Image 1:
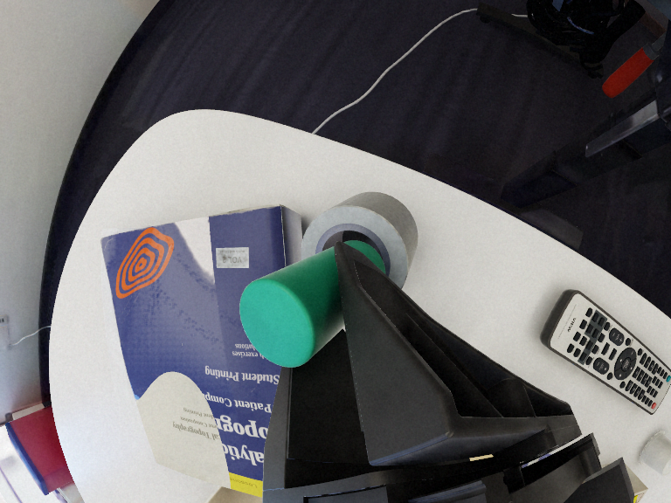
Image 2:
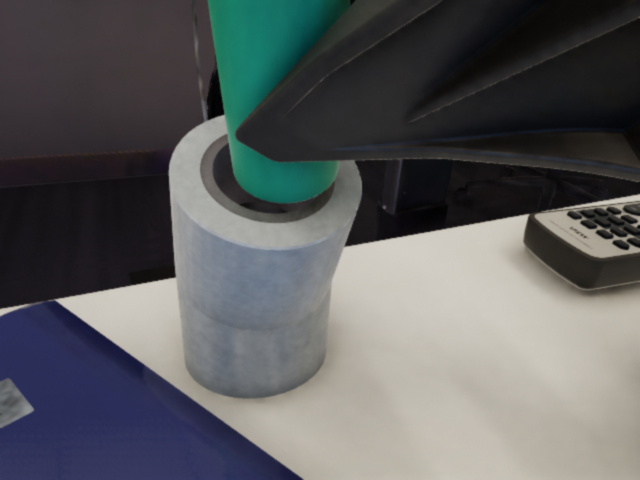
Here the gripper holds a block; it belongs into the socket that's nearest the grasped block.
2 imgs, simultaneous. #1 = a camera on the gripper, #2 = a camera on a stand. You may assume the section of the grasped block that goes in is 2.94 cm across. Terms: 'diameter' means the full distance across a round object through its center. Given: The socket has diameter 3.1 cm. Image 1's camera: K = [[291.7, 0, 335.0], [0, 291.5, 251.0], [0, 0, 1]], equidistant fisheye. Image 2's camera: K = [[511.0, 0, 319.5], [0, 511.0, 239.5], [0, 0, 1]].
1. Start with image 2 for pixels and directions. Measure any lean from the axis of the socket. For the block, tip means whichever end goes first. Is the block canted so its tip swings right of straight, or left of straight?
Right

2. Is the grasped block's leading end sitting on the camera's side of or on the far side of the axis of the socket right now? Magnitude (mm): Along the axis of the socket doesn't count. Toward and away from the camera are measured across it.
0.3 mm to the far side
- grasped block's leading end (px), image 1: (356, 270)
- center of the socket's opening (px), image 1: (351, 262)
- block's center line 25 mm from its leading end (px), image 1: (330, 287)
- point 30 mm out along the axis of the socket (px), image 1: (326, 290)
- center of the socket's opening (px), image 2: (268, 171)
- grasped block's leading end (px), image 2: (286, 166)
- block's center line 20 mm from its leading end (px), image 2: (283, 106)
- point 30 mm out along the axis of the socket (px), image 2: (282, 80)
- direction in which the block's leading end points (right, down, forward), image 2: [-0.01, 0.63, 0.78]
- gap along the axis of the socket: 2.6 mm
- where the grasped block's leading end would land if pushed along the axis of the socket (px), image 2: (284, 173)
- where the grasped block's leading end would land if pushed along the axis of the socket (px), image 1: (358, 268)

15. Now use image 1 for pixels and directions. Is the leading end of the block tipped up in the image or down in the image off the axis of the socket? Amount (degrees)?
6 degrees down

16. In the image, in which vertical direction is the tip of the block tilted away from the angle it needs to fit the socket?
Down
